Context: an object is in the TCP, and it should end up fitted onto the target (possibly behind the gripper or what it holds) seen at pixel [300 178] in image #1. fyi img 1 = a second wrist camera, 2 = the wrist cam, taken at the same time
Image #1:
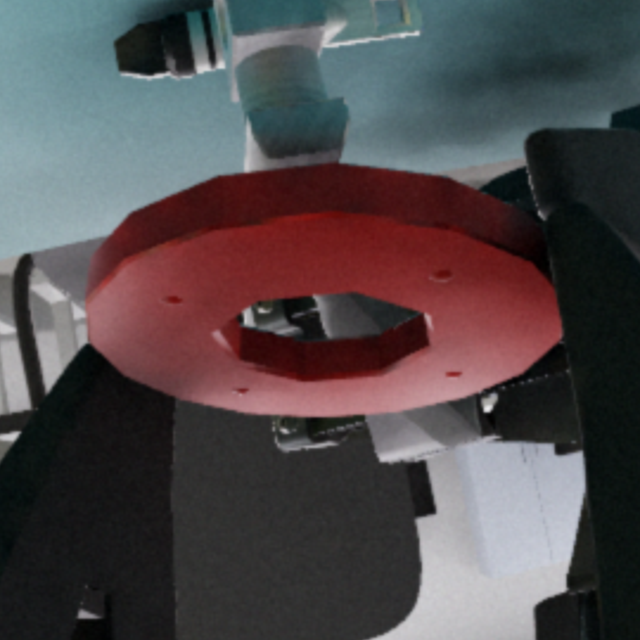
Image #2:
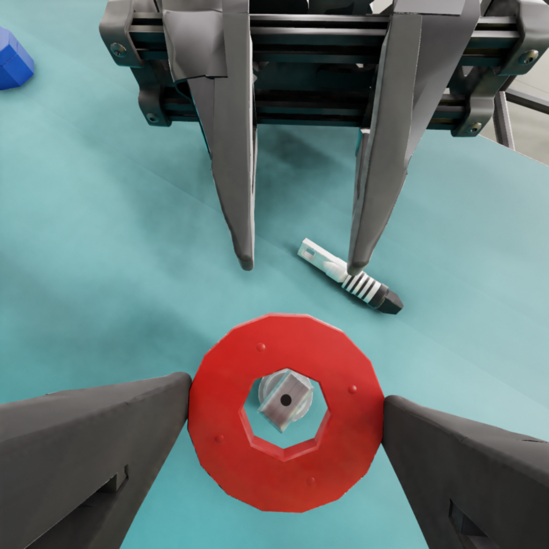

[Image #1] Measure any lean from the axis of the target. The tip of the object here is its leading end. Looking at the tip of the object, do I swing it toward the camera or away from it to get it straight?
Toward
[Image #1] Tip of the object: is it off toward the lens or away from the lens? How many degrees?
Away from the lens, 15°
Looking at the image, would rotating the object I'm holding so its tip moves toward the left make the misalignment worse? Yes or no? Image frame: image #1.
No
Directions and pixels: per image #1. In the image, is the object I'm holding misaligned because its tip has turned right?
Yes
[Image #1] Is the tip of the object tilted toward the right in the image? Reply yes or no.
yes
